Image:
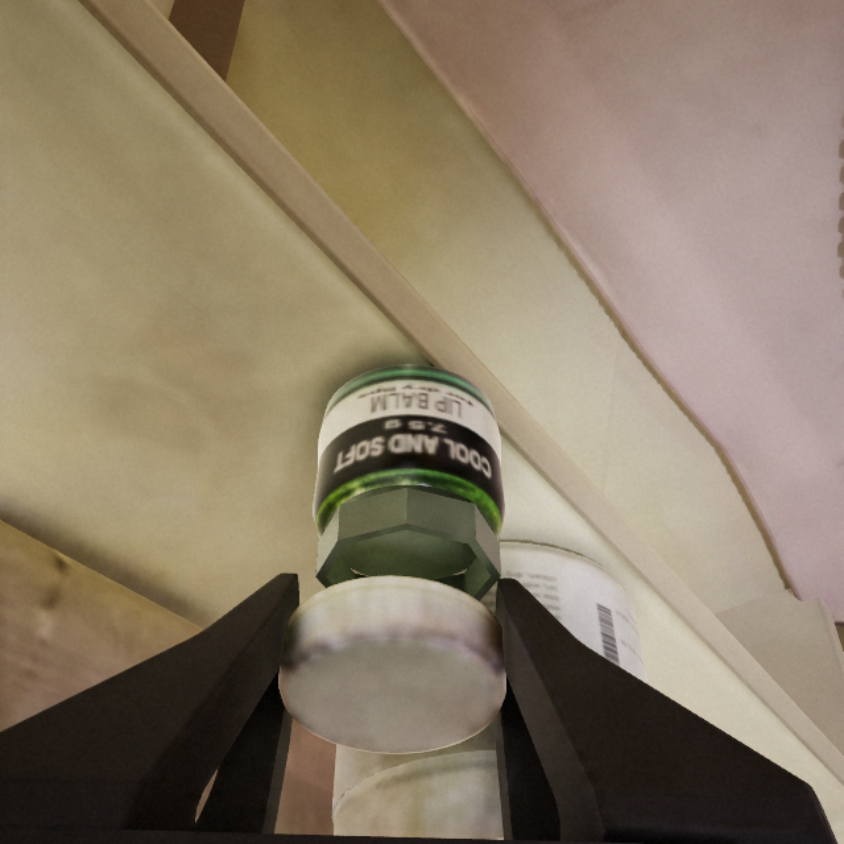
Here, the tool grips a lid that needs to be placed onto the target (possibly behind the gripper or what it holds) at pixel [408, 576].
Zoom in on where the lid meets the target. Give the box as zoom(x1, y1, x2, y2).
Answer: zoom(190, 444, 590, 844)
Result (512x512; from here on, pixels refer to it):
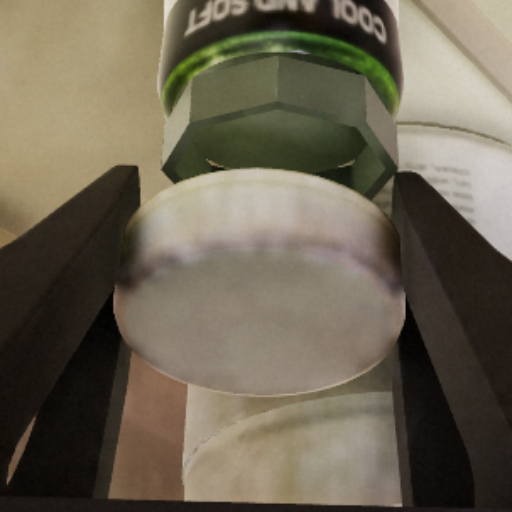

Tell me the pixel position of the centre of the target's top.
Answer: (279, 169)

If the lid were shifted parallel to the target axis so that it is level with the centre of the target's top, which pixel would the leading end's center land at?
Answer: (263, 194)

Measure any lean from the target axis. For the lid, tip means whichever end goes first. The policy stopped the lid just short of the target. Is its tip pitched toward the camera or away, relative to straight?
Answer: Its tip is pitched away from the camera.

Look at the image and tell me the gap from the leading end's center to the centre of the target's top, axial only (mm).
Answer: 8.1 mm

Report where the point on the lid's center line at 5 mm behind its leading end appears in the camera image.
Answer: (260, 293)

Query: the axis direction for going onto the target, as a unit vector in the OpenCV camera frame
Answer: [0.00, -0.76, 0.65]

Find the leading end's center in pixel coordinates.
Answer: (261, 255)

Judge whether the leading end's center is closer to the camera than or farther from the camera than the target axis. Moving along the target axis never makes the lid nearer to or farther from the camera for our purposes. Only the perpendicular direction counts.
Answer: Farther

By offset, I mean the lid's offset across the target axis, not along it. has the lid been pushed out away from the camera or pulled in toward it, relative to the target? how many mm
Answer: pushed out away from the camera, 5.7 mm
